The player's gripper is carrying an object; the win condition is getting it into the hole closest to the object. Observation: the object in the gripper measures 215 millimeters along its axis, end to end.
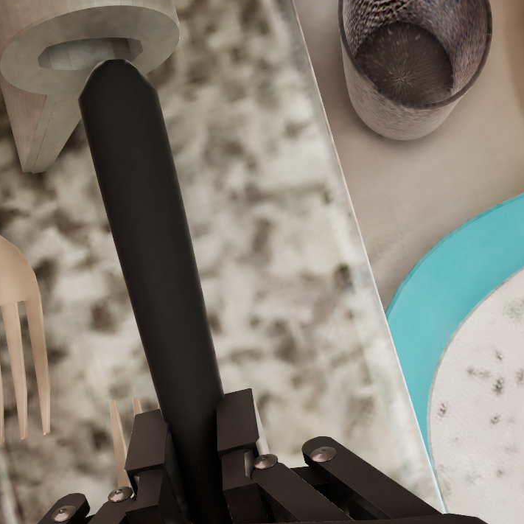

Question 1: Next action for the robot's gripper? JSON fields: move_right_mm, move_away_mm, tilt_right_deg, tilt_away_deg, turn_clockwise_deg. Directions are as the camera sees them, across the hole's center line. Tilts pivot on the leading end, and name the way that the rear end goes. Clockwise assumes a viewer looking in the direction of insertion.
{"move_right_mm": -3.0, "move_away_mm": -4.3, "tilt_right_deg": 1, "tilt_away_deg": 1, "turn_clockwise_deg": 0}
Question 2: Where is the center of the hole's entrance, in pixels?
(91, 54)
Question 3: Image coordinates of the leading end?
(111, 68)
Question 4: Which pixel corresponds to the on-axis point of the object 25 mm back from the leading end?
(139, 185)
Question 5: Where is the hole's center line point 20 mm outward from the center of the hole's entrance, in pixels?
(117, 150)
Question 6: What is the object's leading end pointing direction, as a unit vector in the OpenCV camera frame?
[-0.24, -0.97, 0.07]
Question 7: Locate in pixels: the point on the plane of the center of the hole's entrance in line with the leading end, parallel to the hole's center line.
(108, 60)
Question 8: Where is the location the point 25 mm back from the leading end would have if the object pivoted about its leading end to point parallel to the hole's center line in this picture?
(142, 185)
